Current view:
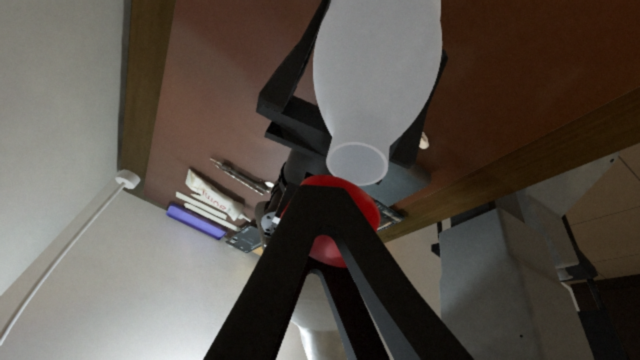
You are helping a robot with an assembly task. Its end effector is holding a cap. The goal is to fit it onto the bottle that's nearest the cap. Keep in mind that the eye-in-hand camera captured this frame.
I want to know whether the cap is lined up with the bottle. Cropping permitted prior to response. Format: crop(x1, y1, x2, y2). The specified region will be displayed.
crop(270, 120, 430, 280)
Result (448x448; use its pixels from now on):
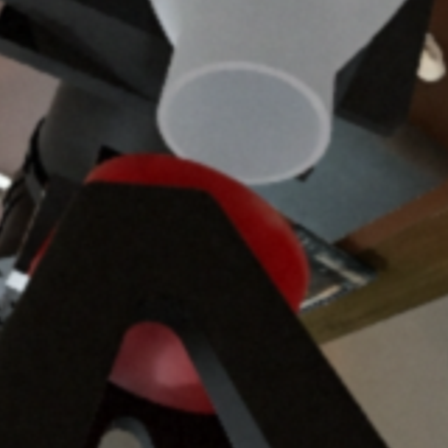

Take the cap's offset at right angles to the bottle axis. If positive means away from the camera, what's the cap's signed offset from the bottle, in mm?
+1 mm

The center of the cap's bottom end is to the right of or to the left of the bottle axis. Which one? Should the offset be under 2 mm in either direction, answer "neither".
left

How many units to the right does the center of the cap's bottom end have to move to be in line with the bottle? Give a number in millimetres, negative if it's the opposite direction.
4

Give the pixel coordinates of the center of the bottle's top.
(241, 128)

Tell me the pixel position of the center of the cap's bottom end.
(190, 242)

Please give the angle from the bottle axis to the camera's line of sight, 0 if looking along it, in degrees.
46.0°

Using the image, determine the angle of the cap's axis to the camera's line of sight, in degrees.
55.5°

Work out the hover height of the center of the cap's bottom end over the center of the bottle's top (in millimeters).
20 mm

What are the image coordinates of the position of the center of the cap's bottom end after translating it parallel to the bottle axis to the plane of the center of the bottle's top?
(215, 129)

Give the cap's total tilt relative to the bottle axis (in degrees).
12.2°
